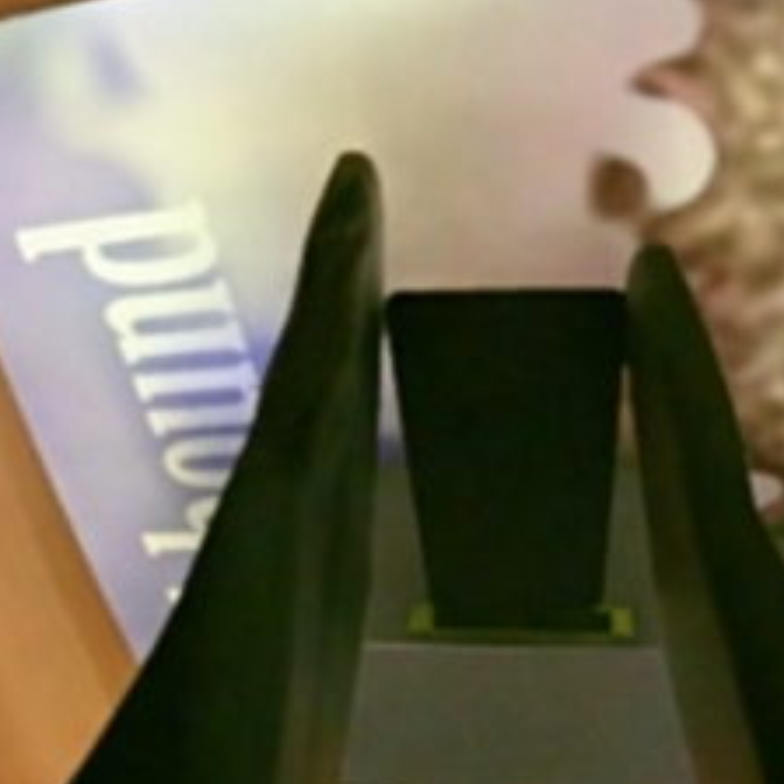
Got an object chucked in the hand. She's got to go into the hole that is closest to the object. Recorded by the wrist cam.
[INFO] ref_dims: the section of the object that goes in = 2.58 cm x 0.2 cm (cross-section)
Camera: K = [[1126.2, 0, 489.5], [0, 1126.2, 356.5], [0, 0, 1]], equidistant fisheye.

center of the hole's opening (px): (520, 620)
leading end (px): (517, 603)
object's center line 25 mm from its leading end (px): (514, 515)
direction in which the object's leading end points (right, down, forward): [0.04, 0.65, 0.76]
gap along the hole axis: 7.3 mm
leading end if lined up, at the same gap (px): (520, 586)
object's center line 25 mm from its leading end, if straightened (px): (516, 472)
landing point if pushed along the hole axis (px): (517, 637)
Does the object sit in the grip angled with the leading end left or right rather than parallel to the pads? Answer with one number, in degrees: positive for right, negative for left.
0
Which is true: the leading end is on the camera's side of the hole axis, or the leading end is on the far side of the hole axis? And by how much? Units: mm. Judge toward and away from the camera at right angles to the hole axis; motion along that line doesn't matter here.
3.8 mm to the camera's side
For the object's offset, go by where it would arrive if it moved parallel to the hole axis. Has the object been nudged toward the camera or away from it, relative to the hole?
Toward it
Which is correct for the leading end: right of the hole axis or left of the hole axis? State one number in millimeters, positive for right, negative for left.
-0.5
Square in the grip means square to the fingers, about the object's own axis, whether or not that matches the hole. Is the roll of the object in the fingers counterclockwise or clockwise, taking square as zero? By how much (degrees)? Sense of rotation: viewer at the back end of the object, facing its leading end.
0 deg
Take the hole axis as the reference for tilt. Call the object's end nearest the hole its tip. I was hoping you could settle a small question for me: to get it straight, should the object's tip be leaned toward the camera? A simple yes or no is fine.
Yes
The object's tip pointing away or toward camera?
away
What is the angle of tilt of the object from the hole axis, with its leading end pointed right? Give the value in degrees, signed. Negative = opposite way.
1
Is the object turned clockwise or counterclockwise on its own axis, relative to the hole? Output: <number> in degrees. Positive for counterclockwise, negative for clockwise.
2
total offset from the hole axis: 3.9 mm
